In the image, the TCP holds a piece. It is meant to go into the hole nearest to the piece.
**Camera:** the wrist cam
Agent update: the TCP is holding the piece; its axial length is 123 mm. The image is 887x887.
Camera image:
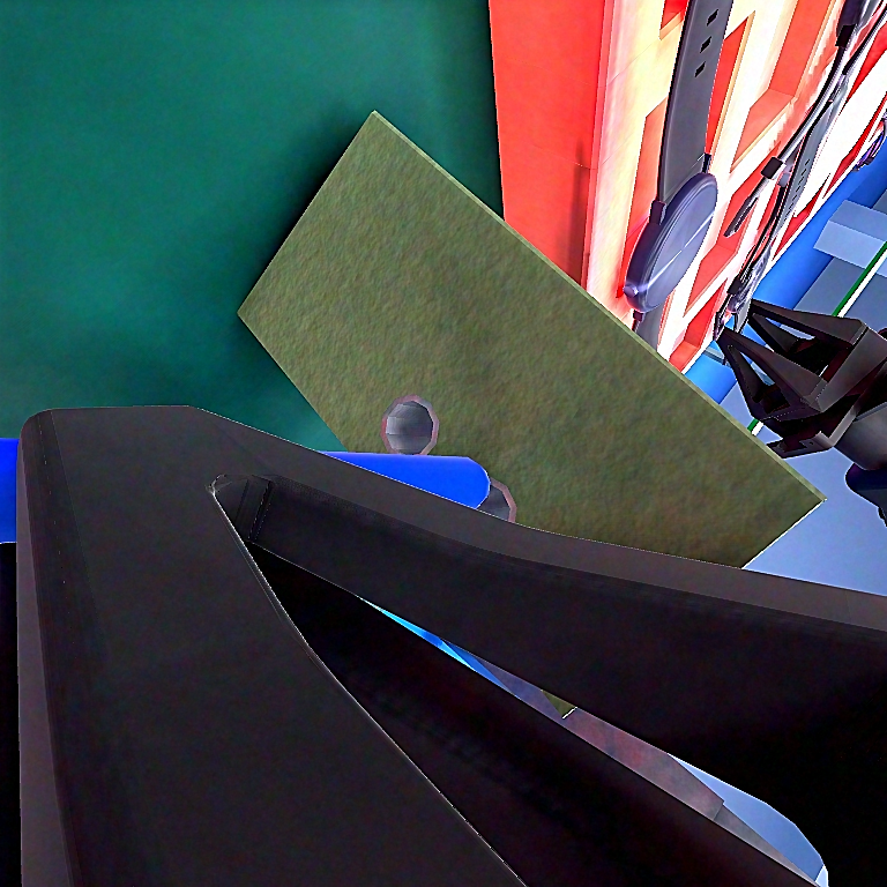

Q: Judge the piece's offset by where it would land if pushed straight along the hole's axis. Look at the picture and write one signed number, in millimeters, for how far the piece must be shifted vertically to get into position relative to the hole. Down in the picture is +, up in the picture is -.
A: +4 mm

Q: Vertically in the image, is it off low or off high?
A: High

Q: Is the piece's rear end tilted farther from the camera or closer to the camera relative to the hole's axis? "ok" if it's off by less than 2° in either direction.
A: farther

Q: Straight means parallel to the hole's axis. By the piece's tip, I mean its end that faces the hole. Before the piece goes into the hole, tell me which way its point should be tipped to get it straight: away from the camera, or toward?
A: Away

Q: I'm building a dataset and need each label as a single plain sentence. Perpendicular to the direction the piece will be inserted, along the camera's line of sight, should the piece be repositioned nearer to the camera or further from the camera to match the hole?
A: It should be repositioned further from the camera.
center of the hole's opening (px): [482, 511]
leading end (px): [474, 485]
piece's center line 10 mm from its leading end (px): [426, 485]
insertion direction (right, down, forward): [0.46, 0.04, 0.89]
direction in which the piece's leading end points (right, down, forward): [0.67, 0.04, 0.74]
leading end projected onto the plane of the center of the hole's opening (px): [498, 483]
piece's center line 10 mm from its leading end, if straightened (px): [442, 487]
